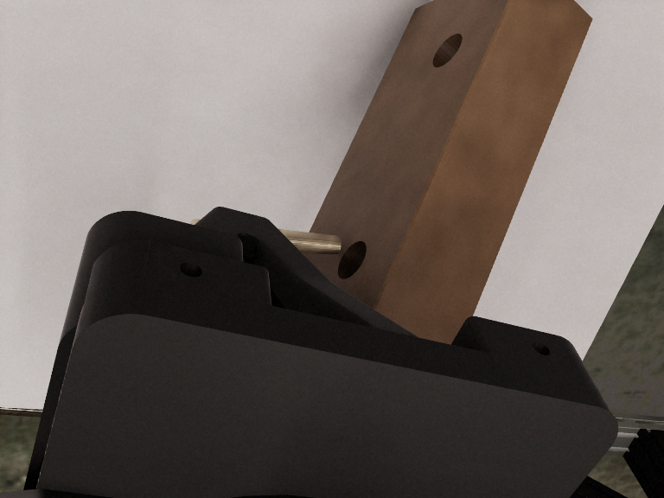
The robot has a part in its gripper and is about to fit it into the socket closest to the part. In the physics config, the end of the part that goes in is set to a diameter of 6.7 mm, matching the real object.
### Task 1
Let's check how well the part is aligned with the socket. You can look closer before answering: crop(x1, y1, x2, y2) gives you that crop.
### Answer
crop(280, 180, 390, 290)
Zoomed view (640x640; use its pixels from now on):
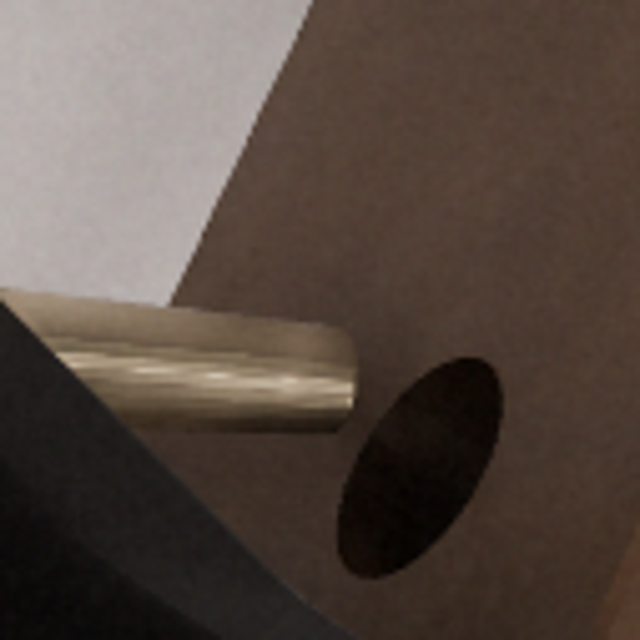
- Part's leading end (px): (335, 381)
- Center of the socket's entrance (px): (418, 467)
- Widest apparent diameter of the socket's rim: 250 px
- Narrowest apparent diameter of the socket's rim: 119 px
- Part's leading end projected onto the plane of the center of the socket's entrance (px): (367, 401)
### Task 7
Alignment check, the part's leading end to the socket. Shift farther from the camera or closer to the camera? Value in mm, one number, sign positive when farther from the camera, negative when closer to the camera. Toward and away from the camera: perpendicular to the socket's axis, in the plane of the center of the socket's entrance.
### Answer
-7.6
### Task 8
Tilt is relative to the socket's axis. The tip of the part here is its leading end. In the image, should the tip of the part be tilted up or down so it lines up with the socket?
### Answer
down
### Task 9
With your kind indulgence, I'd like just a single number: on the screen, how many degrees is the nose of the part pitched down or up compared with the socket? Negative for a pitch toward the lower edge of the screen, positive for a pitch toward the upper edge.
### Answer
+24°
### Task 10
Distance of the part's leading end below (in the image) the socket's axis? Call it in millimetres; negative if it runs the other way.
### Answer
-1.3
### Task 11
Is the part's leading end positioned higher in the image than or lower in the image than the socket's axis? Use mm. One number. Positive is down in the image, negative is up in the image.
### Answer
-1.3
